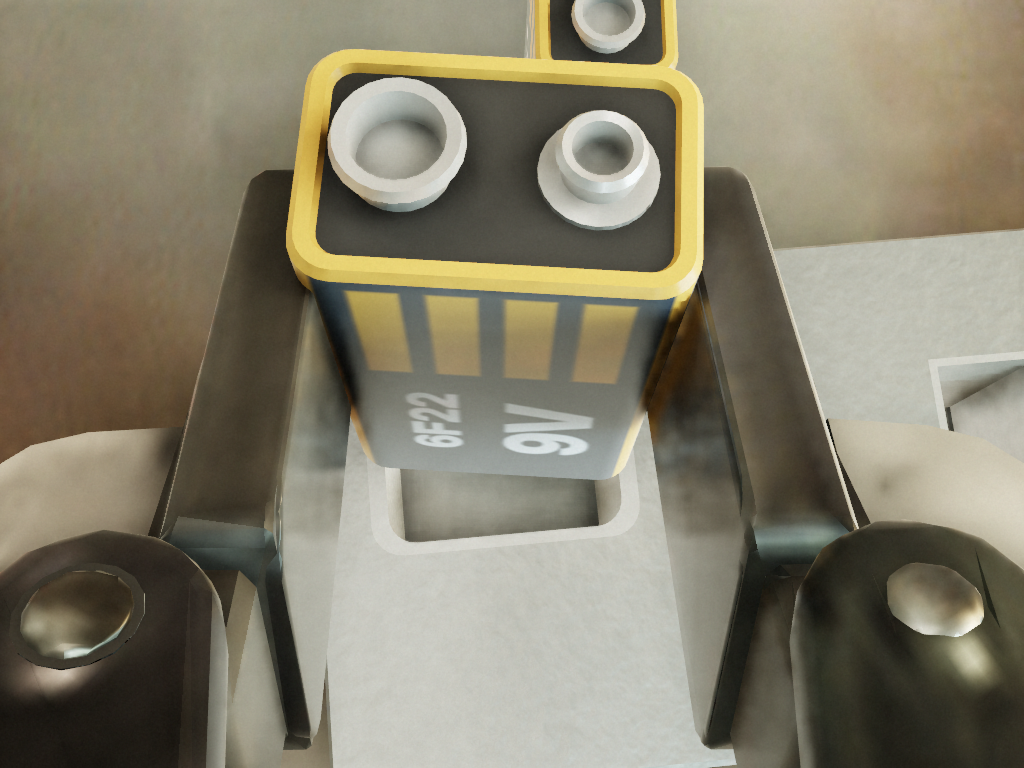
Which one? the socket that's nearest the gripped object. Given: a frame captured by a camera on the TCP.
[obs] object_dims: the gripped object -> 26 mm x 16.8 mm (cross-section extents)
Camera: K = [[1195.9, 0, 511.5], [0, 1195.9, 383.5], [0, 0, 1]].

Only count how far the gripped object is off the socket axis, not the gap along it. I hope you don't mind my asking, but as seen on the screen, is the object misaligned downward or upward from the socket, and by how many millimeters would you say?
Upward, 2.7 mm

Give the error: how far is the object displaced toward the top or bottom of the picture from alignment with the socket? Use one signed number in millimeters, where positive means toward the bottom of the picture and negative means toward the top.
-2.7 mm

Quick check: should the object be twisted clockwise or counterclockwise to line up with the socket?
counterclockwise

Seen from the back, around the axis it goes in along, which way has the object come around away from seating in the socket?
Clockwise

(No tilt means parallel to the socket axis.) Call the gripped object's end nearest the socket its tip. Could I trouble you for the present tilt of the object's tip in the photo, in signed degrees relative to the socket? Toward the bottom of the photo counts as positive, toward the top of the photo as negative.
+6°

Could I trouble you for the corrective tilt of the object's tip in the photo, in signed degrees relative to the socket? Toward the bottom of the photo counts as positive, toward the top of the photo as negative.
-6°

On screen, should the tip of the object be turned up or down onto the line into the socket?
up

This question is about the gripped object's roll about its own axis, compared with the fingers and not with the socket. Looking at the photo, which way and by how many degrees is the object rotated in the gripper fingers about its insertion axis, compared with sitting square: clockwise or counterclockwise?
clockwise, 4°
